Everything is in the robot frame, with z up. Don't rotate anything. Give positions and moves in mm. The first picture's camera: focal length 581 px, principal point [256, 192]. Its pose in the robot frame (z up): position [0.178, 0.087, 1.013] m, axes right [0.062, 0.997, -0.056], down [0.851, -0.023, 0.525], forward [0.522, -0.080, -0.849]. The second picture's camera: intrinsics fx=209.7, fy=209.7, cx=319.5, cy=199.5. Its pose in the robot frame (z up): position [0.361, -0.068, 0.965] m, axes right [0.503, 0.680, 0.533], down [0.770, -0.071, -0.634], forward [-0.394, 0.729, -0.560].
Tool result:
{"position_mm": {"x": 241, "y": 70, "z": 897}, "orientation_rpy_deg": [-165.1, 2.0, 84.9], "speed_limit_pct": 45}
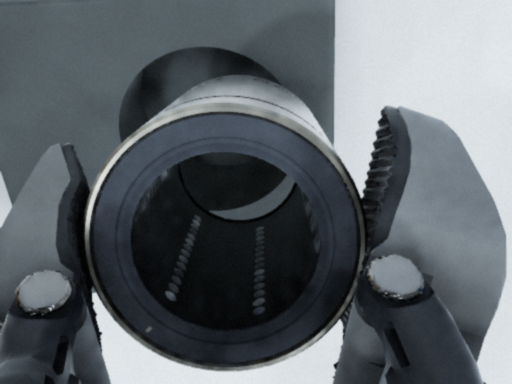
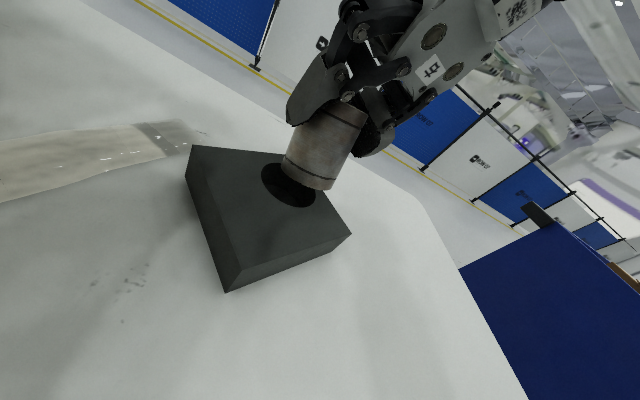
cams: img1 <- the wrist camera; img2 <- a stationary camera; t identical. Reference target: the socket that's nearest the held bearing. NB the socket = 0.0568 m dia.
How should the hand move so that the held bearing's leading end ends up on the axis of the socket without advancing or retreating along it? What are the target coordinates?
{"x": 238, "y": 59, "z": 897}

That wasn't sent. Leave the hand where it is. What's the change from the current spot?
{"x": 0, "y": 0, "z": 0}
